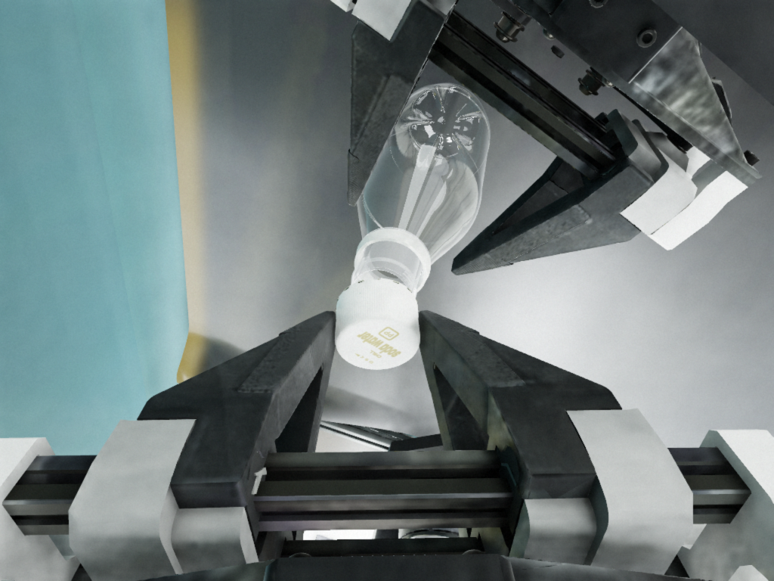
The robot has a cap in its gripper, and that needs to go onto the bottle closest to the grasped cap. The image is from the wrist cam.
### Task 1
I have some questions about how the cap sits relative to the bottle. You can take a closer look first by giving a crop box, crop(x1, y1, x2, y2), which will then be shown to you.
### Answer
crop(310, 220, 450, 360)
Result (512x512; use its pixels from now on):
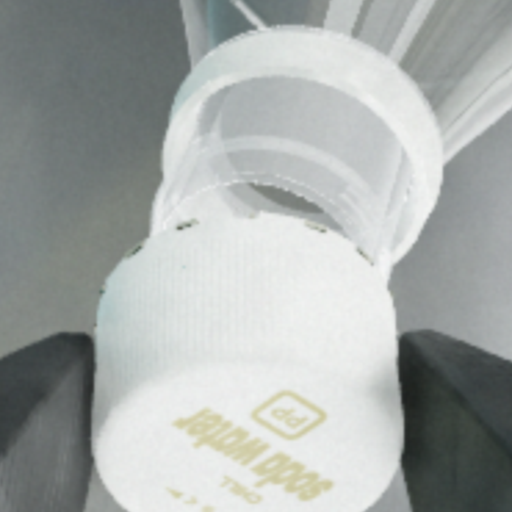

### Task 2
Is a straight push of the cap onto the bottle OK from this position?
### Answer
Not yet. Tilt the cap's rear end 15 degrees left and 2 degrees toward the camera, pivoting on its leading end. Shift the cap 1.6 mm toward the camera. Then push it straight on.
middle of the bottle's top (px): (261, 268)
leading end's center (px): (246, 319)
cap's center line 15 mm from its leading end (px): (247, 432)
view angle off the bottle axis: 40 degrees
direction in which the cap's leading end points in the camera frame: [-0.03, -0.70, 0.71]
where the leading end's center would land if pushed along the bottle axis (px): (260, 281)
